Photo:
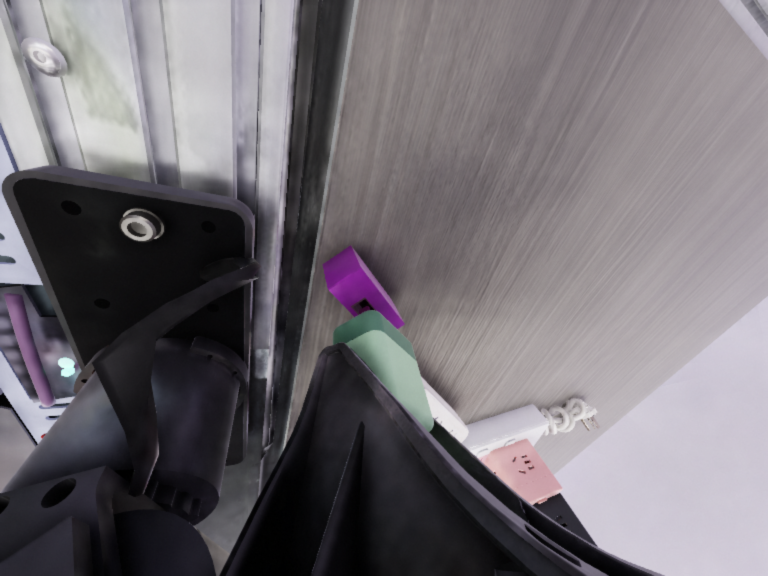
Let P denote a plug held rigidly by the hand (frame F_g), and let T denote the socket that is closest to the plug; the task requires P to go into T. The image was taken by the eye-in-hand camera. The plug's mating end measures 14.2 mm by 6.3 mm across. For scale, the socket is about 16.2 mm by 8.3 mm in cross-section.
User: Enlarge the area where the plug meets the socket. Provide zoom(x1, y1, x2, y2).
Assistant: zoom(300, 280, 450, 430)
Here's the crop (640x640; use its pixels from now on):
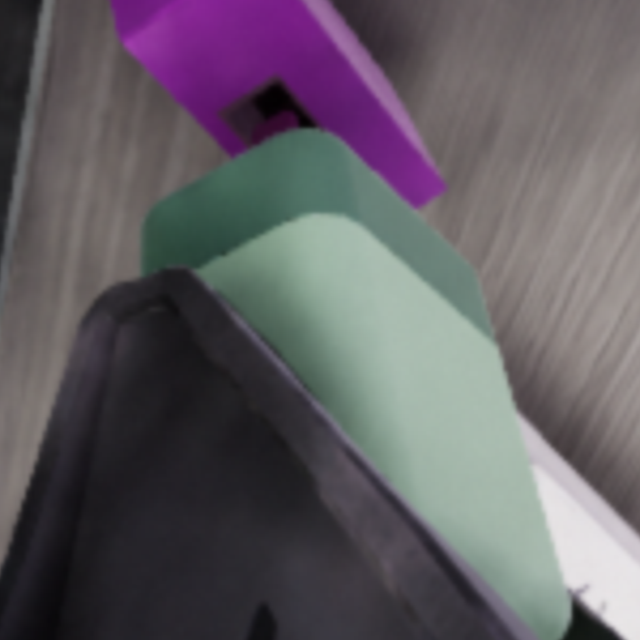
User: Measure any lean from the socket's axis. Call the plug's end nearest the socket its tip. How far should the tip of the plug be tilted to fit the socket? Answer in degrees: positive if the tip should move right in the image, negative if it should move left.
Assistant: -9°
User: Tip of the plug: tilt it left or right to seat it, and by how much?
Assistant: Left by 9°
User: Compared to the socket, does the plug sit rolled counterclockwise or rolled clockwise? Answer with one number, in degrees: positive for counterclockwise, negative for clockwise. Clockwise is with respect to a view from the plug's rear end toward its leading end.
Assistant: 4
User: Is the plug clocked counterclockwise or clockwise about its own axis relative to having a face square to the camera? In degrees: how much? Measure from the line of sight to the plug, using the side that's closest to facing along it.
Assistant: counterclockwise, 28 deg
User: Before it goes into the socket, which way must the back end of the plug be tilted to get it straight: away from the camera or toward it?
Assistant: The back end must be tilted 5° toward the camera.
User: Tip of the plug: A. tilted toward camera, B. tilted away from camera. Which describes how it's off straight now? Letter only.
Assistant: A
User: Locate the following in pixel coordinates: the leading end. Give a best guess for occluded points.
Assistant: (300, 146)
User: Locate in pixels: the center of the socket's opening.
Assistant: (283, 135)
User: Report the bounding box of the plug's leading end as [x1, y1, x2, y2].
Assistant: [249, 106, 349, 183]
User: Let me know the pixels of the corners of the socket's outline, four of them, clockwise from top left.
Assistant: (224, 116), (277, 81), (338, 152), (288, 185)
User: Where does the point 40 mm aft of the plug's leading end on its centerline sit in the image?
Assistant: (345, 426)
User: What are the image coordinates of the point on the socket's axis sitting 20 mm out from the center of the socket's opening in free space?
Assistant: (322, 237)
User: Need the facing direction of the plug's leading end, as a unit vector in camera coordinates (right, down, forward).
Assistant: [-0.16, -0.66, 0.74]
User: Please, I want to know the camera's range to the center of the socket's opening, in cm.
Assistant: 14.7 cm
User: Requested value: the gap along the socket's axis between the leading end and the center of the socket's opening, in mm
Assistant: 3 mm
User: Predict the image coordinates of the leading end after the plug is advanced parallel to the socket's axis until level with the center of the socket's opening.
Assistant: (294, 130)
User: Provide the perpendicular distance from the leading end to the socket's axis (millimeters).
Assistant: 2 mm
